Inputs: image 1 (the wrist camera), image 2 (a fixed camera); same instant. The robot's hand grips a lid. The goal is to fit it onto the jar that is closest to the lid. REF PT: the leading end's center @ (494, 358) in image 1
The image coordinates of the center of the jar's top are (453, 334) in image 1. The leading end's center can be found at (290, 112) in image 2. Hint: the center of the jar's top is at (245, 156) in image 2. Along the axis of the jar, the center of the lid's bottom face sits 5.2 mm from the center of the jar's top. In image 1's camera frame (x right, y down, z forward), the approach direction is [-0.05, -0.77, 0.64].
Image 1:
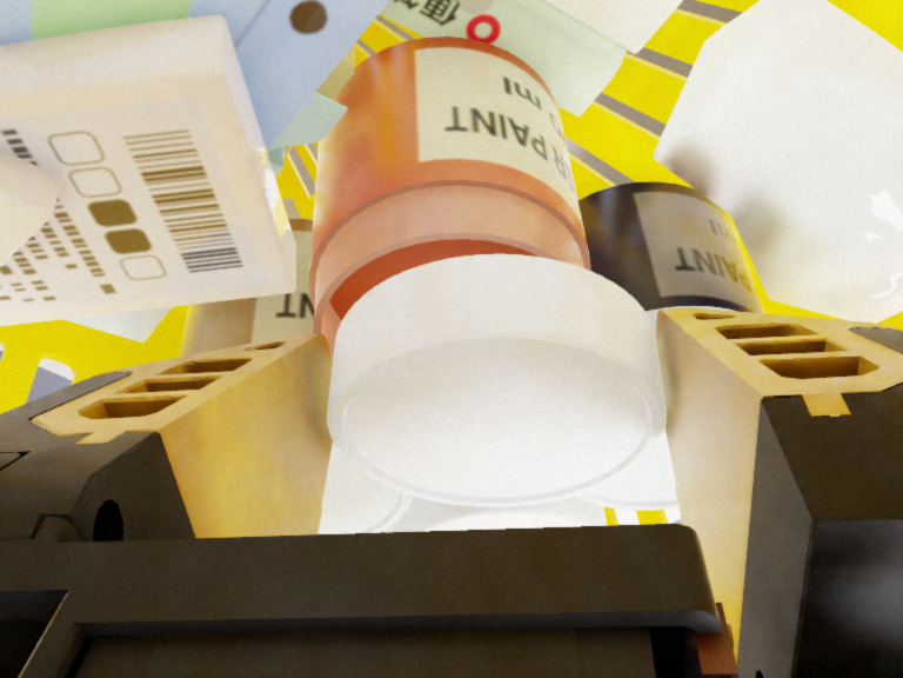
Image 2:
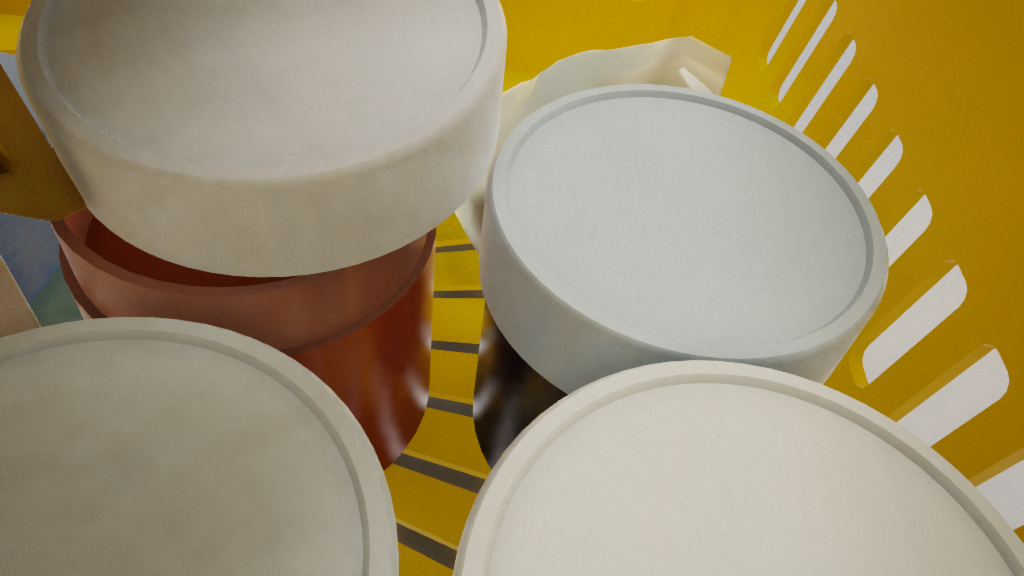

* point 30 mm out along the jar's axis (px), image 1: (463, 484)
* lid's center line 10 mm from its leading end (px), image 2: (279, 48)
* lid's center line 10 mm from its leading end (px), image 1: (495, 408)
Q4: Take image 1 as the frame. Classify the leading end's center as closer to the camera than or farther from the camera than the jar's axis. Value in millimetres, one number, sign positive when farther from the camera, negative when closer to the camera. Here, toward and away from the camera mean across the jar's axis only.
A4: 1.2
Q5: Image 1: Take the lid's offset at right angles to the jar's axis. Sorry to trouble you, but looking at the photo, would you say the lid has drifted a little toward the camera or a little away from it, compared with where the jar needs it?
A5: away
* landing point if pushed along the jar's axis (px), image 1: (492, 335)
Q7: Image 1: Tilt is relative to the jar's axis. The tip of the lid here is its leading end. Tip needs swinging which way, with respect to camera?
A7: Away from the camera.
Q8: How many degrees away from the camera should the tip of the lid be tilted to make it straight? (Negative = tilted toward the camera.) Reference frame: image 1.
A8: 3°
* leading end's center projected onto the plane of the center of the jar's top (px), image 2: (294, 144)
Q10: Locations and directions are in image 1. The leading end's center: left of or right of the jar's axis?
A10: right
